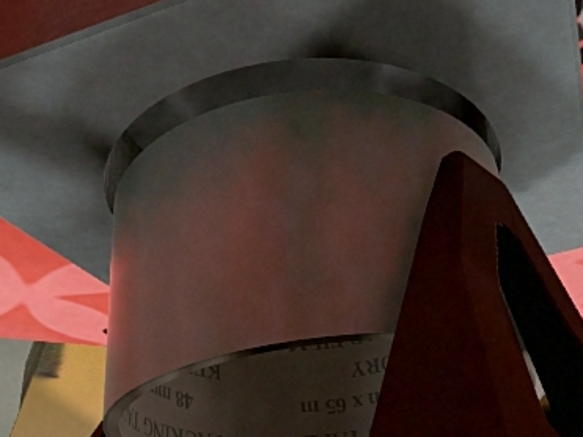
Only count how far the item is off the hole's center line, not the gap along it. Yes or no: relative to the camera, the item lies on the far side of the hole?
Yes
